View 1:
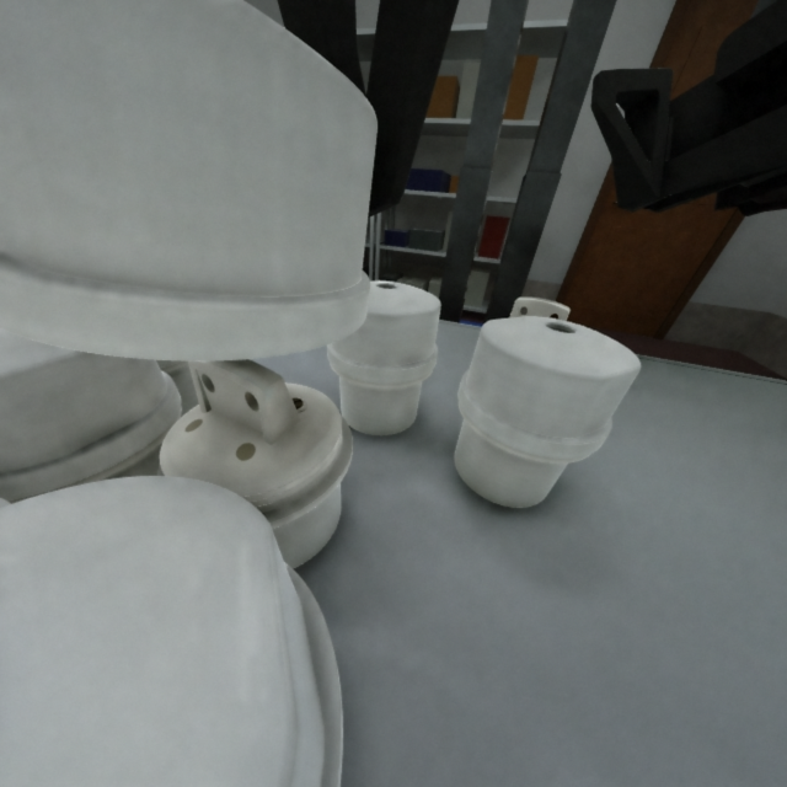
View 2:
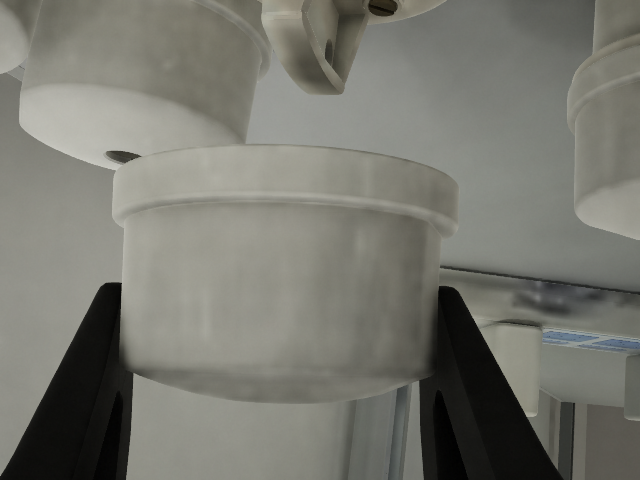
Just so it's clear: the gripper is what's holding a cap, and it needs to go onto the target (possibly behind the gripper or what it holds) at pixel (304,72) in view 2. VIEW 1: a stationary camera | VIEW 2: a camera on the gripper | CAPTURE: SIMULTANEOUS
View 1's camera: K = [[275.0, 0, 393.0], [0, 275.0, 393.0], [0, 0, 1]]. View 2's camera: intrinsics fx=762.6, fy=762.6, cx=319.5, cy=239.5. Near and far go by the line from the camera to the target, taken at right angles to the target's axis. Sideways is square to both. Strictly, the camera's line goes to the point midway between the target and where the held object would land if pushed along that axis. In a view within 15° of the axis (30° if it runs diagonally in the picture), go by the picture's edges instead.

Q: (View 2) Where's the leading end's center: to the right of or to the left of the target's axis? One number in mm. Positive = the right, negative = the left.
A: -0.1
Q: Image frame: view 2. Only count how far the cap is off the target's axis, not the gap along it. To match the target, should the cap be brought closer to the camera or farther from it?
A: Closer
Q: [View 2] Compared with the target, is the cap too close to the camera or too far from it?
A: Too far
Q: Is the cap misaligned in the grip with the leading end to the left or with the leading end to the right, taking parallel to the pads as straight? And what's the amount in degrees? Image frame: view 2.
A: Right, 1°
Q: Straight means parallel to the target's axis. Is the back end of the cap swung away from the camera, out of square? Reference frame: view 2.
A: Yes
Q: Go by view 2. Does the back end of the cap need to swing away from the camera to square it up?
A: No
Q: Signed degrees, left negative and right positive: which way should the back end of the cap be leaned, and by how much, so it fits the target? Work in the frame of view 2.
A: -6°
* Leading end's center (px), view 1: [220, 290]
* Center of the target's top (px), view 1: [233, 361]
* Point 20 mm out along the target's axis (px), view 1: [205, 261]
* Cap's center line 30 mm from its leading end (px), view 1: [183, 20]
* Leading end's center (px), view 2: [288, 189]
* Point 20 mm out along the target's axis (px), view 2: [287, 201]
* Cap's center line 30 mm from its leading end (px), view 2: [280, 393]
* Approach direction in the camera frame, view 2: [0.12, -0.96, 0.24]
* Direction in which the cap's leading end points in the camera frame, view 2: [0.03, -0.99, 0.15]
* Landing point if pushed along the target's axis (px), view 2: [301, 88]
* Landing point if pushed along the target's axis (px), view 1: [242, 372]
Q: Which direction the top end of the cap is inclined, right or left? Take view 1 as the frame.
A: It is inclined to the right.
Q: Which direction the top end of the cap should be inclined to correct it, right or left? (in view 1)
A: It should be inclined to the left.
